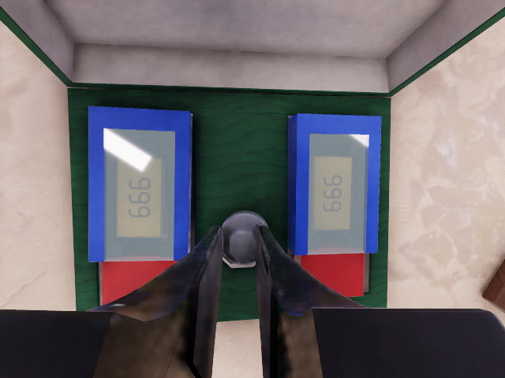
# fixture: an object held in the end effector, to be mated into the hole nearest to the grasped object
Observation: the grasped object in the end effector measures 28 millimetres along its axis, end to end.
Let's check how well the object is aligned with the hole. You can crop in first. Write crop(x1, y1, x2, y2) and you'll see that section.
crop(180, 170, 300, 290)
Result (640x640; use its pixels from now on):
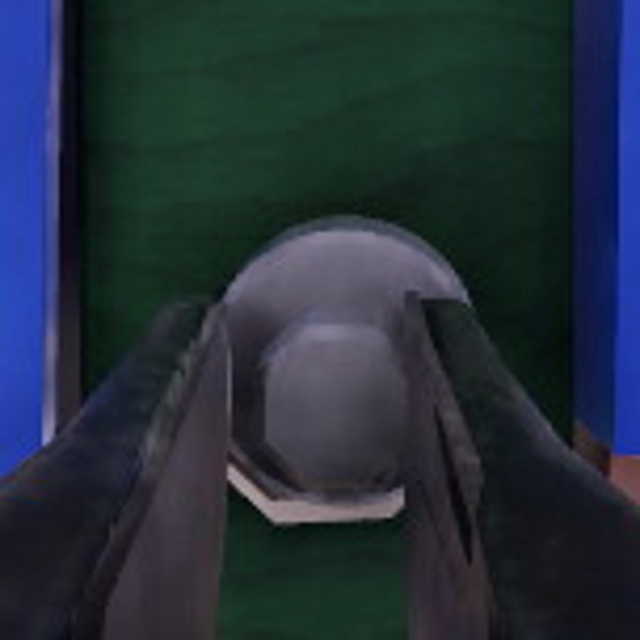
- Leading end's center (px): (347, 344)
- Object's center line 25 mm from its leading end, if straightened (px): (382, 403)
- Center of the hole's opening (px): (333, 384)
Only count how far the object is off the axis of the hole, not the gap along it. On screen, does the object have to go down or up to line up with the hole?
Down
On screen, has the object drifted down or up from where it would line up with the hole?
Up
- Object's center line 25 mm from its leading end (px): (339, 403)
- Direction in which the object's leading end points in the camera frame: [0.00, -0.05, 1.00]
